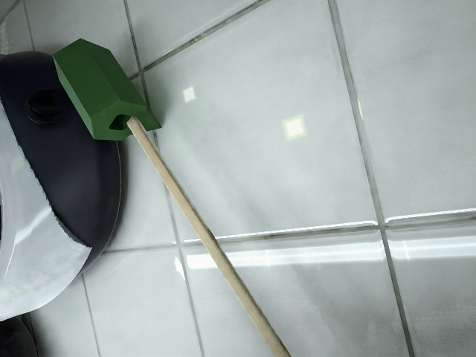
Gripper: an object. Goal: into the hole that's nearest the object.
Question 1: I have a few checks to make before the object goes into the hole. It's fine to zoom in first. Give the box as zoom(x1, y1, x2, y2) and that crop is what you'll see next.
zoom(100, 70, 200, 170)
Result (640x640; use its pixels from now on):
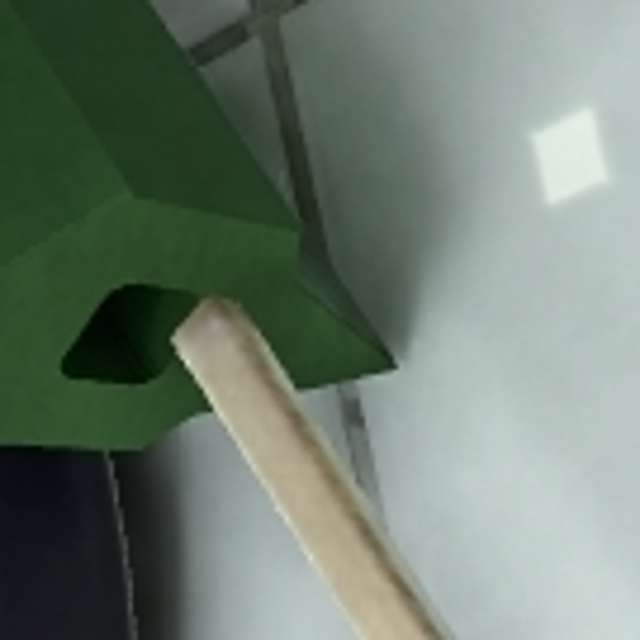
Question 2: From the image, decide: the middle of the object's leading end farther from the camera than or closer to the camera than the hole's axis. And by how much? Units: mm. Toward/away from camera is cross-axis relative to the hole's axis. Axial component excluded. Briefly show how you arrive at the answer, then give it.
Leading end at (207, 323), hole at (135, 336)
Gap along the axis ≈ 4.4 mm
Pushed straight in, it lands at (180, 281)
Its miss has a component of 29.4 px closer to the camera
Scale that way ≈ 8.15 px/mm
Offset = 29.4 / 8.15 = 3.6 mm
Final answer: 3.6 mm closer
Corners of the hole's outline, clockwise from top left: (116, 279), (219, 296), (153, 387), (49, 377)
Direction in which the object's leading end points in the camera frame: [-0.57, -0.79, 0.21]
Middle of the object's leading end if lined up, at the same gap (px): (161, 377)
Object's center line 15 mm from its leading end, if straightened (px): (301, 470)
